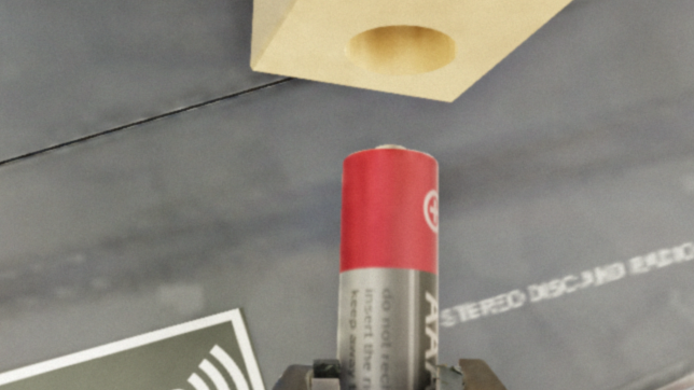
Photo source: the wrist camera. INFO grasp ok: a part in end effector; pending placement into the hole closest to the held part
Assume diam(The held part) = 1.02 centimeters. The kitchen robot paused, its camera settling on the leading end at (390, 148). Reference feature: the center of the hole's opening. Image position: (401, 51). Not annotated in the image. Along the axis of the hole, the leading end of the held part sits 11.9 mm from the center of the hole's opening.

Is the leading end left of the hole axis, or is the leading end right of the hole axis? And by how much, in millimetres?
Left, 1 mm
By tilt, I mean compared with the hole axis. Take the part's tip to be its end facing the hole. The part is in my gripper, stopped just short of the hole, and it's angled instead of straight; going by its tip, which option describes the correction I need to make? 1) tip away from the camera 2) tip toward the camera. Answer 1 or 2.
1
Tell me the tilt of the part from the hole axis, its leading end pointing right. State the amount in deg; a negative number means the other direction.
+1
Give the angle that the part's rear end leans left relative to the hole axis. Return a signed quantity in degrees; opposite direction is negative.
+1
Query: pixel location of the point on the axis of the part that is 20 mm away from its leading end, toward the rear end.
(387, 336)
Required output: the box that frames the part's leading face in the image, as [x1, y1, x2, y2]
[344, 135, 436, 161]
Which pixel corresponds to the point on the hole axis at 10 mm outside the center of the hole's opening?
(401, 134)
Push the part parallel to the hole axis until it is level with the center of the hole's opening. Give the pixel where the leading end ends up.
(390, 49)
